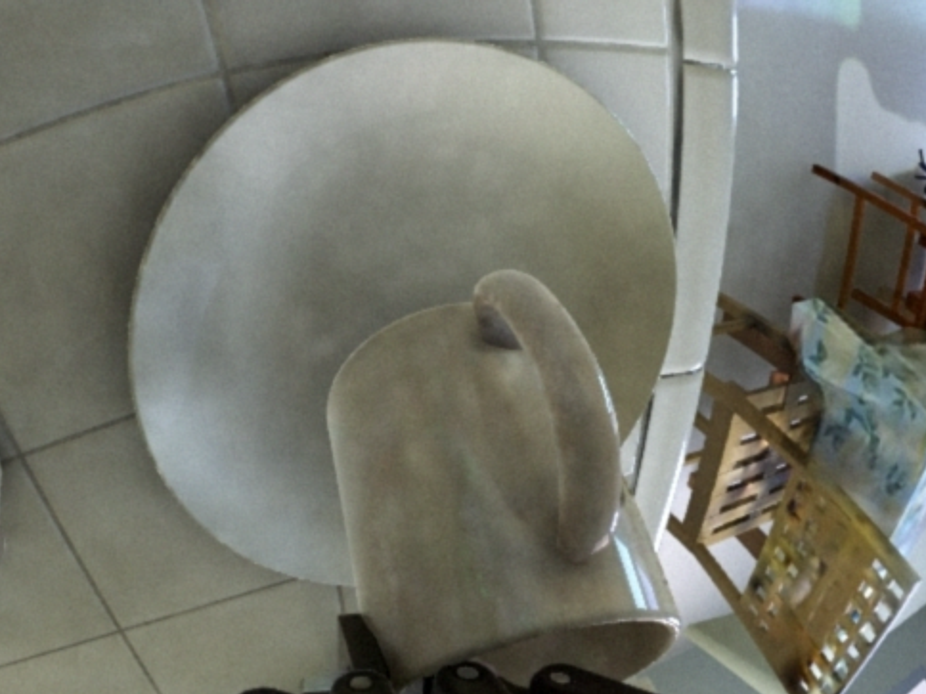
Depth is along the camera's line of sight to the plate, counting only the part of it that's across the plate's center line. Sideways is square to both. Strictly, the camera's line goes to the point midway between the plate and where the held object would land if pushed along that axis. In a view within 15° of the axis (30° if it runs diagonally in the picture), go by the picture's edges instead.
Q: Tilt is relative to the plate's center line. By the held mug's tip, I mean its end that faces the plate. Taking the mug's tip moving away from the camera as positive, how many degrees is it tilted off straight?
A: -8°
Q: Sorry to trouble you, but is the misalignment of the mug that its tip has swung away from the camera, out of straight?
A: No
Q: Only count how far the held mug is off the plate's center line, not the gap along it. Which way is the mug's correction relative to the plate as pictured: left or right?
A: Right
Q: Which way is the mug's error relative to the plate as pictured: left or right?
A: Left
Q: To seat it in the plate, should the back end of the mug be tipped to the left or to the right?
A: right
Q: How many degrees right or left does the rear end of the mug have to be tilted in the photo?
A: 17° right.
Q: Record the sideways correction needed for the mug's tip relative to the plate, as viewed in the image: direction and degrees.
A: Left, 17°
